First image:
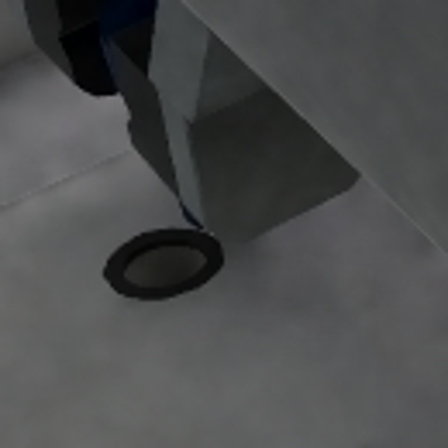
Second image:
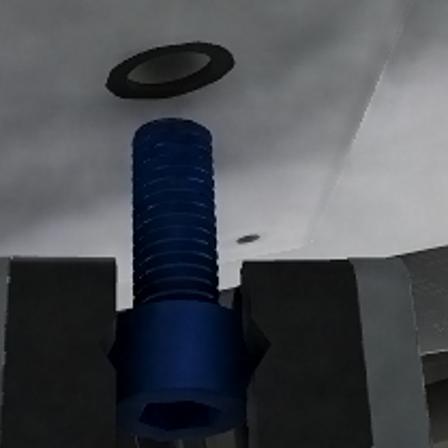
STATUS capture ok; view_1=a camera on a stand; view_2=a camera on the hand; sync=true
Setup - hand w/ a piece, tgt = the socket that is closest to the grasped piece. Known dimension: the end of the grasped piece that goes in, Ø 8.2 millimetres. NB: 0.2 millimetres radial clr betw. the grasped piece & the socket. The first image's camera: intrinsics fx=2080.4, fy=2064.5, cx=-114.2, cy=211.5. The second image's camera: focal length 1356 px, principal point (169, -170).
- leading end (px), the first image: (222, 206)
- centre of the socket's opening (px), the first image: (163, 262)
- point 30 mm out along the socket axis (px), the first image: (107, 12)
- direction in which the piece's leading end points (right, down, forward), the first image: [0.31, 0.67, 0.67]
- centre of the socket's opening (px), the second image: (170, 72)
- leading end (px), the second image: (171, 136)
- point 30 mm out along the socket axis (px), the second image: (239, 386)
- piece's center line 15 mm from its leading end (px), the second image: (175, 276)
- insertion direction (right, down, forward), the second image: [-0.20, -0.81, 0.54]
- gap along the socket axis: 4 mm
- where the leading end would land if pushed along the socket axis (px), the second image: (164, 103)
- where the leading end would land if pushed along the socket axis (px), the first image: (228, 234)

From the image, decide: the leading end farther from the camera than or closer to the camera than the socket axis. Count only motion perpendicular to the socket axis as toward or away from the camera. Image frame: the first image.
farther

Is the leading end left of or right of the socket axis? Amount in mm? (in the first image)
7 mm right

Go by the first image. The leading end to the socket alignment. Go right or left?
left

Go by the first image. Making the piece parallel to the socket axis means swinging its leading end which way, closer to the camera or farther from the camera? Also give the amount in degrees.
13 deg closer

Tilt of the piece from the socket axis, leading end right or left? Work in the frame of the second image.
right

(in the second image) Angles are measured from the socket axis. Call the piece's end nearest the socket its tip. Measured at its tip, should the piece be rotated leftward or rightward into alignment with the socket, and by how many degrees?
Leftward, 9°

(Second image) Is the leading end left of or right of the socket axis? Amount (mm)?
1 mm left

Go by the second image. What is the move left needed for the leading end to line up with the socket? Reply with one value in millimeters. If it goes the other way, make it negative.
-1
